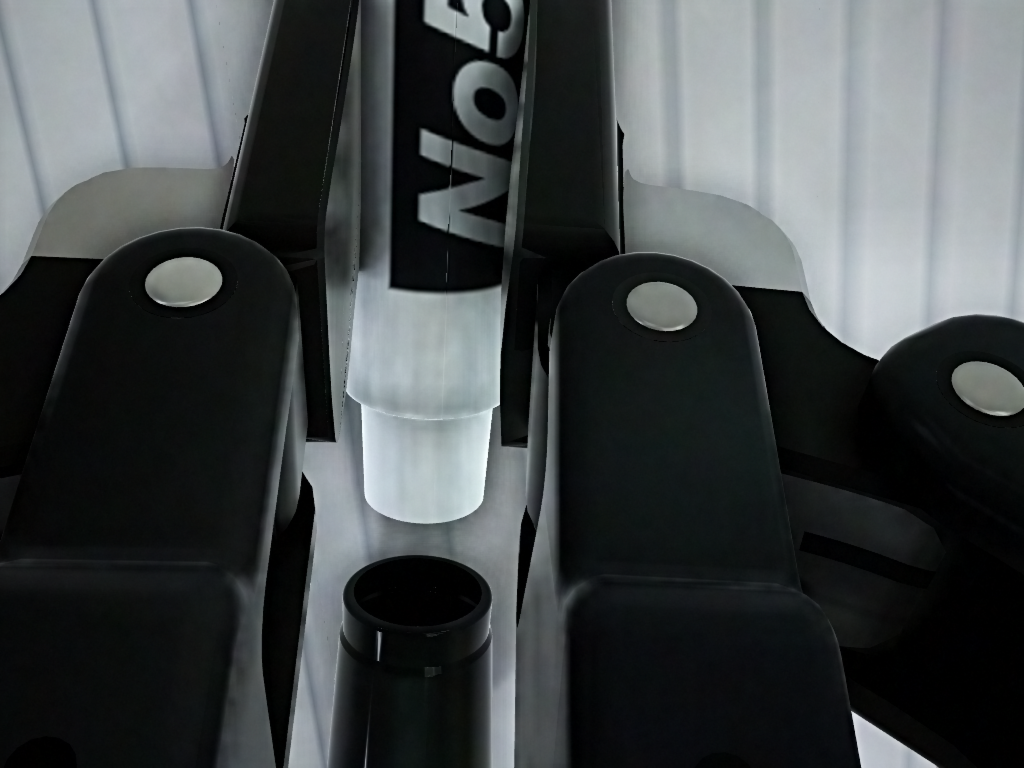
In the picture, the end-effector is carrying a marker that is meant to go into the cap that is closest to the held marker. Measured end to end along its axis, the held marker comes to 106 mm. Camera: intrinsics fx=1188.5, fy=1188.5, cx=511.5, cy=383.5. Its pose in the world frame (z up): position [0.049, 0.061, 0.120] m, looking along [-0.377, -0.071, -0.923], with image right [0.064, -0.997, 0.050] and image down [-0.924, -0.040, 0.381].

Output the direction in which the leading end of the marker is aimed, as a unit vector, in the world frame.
[-1.00, -0.01, -0.03]
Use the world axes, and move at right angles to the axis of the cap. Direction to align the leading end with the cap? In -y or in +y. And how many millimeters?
+y, 0.2 mm
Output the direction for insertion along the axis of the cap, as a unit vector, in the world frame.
[-1.00, 0.00, 0.00]
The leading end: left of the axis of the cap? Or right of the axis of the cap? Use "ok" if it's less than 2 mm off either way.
ok
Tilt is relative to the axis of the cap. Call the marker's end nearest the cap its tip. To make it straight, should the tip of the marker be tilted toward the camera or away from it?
The tip should be tilted 2° toward the camera.
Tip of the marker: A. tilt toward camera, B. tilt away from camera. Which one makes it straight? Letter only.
A
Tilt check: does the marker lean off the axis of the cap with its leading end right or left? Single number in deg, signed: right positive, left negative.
0
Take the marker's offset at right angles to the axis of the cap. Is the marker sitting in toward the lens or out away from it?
out
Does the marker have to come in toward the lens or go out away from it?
in
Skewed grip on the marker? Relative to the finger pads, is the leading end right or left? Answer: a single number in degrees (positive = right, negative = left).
1
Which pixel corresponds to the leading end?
[424, 493]
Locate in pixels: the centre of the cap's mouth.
[417, 591]
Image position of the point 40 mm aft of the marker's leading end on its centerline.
[437, 93]
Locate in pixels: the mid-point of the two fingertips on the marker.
[438, 63]
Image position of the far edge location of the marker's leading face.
[425, 464]
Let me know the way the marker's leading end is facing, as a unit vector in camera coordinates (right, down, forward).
[-0.06, 0.91, 0.40]
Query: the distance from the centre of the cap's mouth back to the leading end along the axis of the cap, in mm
10.5 mm
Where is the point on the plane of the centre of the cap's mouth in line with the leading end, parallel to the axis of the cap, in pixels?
[420, 582]
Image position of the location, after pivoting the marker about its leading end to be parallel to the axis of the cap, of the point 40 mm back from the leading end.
[440, 91]
